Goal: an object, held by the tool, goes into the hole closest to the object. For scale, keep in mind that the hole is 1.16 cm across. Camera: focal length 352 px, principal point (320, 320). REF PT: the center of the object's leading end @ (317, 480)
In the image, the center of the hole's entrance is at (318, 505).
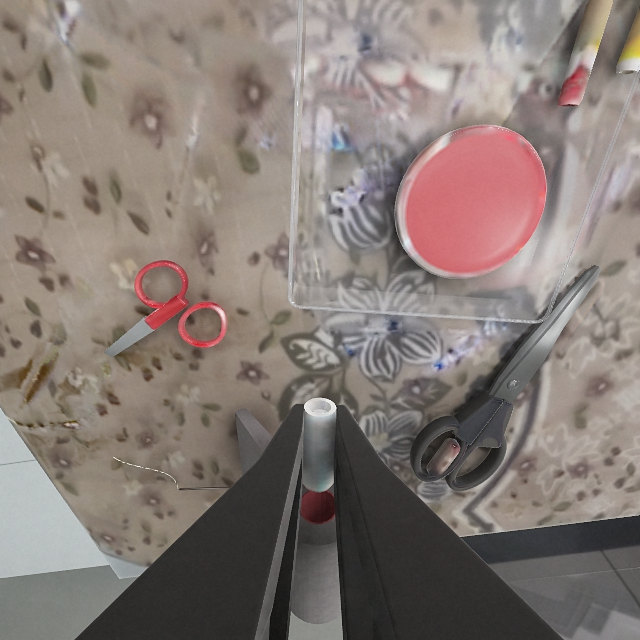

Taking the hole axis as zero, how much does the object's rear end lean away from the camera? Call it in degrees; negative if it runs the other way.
3
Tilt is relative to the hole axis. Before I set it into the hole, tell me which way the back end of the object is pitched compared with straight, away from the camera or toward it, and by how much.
Away from the camera by 3°
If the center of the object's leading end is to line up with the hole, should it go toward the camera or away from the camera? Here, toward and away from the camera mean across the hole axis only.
toward
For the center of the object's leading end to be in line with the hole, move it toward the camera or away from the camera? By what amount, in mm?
3.9 mm toward
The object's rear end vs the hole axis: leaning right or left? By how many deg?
1° right
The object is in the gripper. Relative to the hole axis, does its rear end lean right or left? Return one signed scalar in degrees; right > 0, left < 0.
1
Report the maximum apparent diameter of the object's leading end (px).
34
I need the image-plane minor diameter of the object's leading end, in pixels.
27
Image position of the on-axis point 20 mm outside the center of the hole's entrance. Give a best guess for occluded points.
(318, 458)
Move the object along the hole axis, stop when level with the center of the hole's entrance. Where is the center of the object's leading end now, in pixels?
(317, 494)
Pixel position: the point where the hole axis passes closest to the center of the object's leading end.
(318, 491)
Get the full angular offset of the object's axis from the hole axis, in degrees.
3
